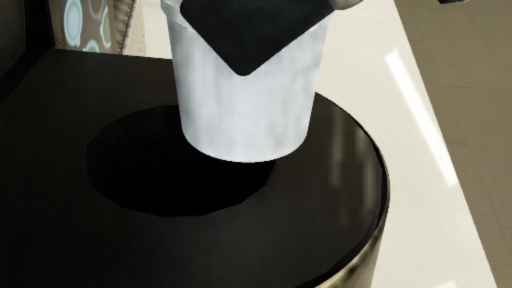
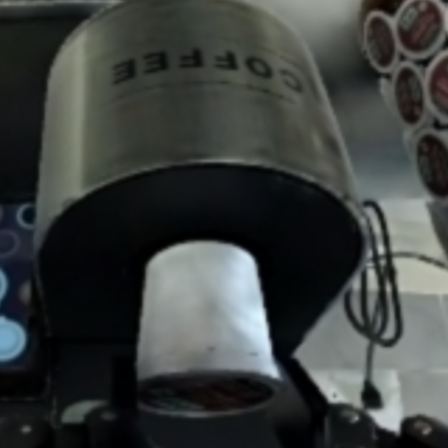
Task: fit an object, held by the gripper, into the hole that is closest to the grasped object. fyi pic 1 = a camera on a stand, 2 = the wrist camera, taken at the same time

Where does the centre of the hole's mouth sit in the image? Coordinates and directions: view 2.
[199, 272]
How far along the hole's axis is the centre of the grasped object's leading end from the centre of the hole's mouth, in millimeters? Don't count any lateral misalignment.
7.8 mm
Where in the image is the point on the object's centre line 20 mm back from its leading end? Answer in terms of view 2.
[202, 320]
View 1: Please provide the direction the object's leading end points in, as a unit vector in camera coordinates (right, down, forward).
[-0.03, 0.84, 0.55]
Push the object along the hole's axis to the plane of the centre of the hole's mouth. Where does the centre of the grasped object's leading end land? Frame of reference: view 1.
[243, 153]
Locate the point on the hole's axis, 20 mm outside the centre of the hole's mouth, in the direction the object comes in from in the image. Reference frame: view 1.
[179, 95]
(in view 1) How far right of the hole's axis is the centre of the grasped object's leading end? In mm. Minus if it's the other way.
18.4
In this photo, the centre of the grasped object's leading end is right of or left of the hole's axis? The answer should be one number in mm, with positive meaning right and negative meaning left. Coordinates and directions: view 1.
18.4
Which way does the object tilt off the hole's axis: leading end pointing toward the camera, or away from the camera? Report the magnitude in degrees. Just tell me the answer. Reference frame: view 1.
2 deg toward
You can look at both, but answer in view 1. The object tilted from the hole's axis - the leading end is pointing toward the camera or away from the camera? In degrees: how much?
2 deg toward
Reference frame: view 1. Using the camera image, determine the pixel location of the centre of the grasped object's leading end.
[244, 131]
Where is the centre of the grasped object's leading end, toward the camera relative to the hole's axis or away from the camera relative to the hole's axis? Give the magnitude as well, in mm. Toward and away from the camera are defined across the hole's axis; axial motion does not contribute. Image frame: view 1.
0.7 mm away
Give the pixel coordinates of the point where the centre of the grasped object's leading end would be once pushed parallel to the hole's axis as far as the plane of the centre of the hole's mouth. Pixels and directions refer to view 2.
[198, 245]
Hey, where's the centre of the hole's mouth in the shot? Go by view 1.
[181, 154]
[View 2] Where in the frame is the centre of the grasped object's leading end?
[200, 265]
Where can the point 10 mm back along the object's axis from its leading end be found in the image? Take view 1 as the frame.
[245, 101]
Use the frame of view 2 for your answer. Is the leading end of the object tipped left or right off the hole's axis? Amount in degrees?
2 deg right
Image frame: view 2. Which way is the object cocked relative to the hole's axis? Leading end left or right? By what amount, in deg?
2 deg right
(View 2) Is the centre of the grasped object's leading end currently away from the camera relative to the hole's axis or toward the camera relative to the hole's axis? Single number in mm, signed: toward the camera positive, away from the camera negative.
18.4
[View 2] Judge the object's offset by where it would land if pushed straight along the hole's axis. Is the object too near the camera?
Yes
